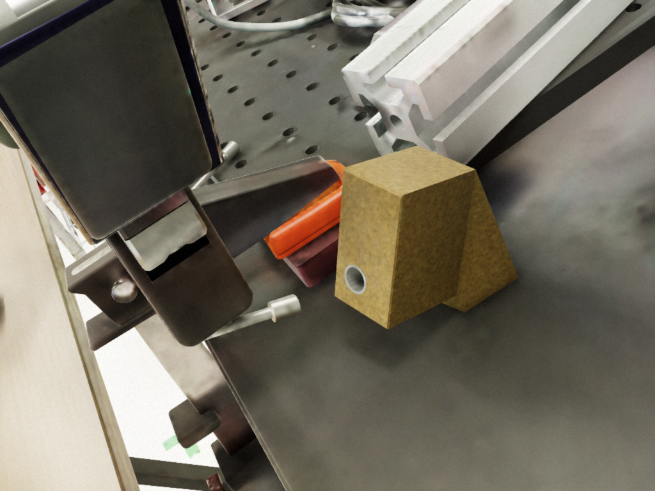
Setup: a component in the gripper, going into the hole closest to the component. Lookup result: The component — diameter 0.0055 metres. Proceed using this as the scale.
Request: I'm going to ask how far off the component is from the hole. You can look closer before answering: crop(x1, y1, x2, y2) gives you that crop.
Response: crop(190, 210, 380, 400)
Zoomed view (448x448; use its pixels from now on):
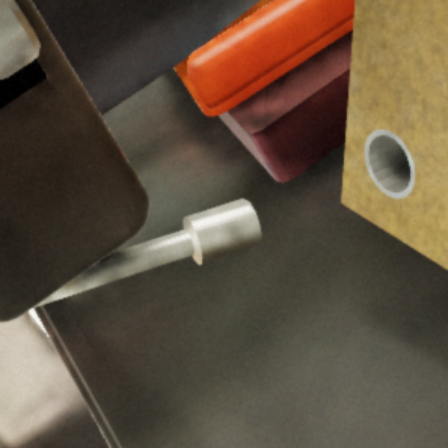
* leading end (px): (252, 221)
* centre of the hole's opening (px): (389, 164)
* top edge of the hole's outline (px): (377, 135)
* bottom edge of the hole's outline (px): (401, 192)
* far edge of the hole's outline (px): (372, 171)
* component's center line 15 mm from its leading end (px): (126, 262)
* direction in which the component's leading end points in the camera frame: [0.90, -0.28, 0.32]
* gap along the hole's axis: 20.8 mm
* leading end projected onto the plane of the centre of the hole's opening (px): (387, 164)
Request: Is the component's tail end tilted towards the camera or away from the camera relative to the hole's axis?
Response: away
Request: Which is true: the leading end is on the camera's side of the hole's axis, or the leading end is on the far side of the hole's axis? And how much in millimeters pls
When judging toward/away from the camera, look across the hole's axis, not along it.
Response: 0.4 mm to the far side
